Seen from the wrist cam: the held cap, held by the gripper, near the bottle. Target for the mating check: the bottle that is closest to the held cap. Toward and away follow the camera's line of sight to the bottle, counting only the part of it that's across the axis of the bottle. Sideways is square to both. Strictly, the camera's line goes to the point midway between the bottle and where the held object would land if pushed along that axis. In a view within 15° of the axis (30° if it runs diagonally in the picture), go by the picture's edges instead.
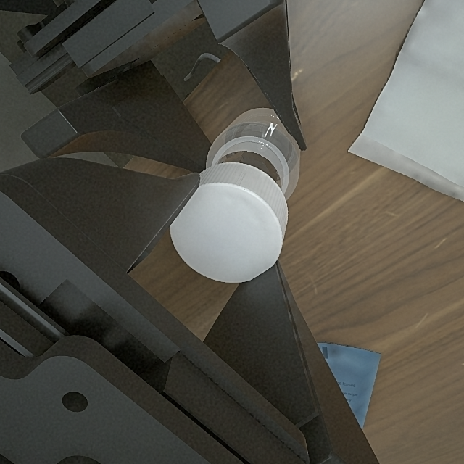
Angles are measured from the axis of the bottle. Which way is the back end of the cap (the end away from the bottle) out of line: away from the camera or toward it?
Away from the camera
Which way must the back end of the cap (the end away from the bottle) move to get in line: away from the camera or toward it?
Toward it
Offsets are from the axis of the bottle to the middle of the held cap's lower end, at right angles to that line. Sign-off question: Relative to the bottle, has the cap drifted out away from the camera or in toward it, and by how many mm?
In toward the camera, 1.9 mm
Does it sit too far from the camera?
No.
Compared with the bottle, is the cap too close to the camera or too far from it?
Too close
